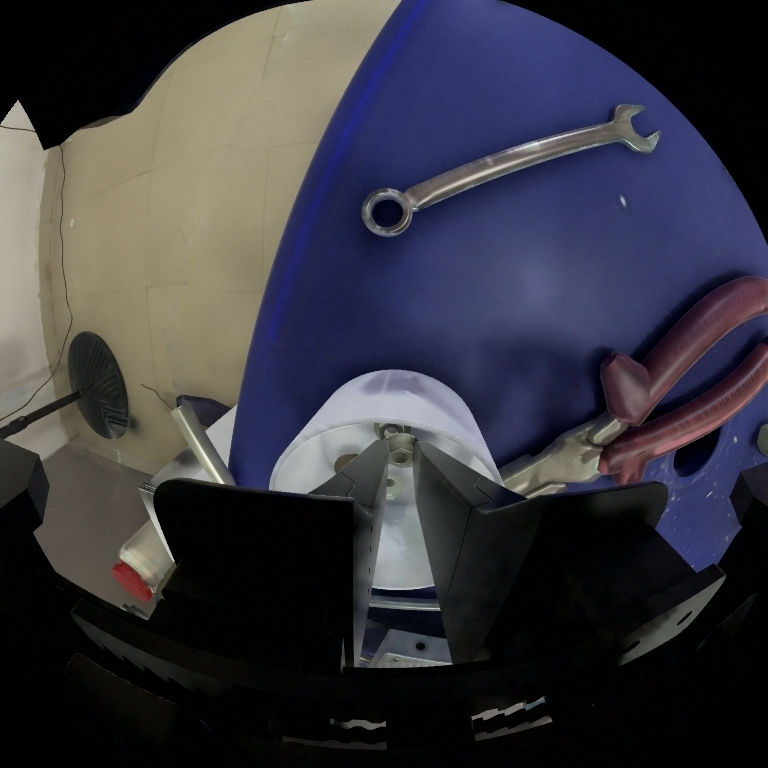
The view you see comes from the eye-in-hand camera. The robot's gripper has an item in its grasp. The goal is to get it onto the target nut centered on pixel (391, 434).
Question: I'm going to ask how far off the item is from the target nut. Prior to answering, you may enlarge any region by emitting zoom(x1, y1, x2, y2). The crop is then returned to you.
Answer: zoom(350, 390, 450, 490)
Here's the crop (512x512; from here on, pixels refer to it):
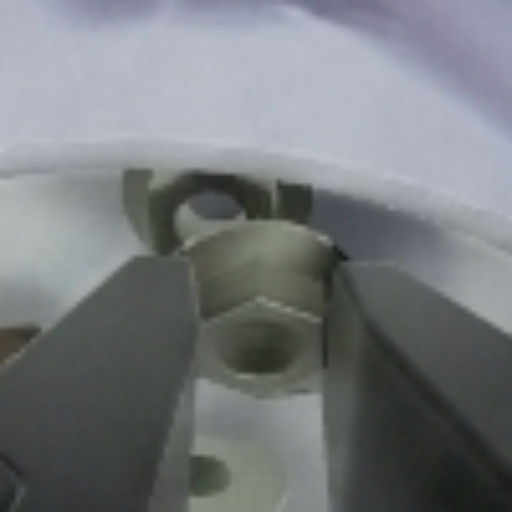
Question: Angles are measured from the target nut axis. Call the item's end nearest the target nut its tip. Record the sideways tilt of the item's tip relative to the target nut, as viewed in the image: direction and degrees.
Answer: Left, 7.2°
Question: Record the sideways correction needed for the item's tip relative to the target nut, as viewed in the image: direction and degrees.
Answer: Right, 7.2°
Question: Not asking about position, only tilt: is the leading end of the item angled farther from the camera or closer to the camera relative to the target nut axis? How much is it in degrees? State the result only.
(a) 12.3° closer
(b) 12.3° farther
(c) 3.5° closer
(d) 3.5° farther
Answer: a
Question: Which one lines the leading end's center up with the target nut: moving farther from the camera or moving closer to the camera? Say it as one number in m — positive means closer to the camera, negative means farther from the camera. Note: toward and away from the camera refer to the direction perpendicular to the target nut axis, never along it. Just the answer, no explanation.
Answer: 0.002
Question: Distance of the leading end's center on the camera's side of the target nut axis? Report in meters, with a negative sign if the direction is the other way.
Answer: -0.002
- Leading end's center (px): (256, 293)
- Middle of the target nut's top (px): (212, 226)
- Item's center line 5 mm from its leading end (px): (259, 345)
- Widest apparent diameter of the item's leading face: 202 px
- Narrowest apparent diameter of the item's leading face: 143 px
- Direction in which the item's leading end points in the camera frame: [0.00, -0.55, 0.84]
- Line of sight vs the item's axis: 44.5°
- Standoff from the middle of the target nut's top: 0.004 m
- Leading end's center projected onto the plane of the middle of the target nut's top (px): (259, 262)
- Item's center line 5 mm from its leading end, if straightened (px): (251, 332)
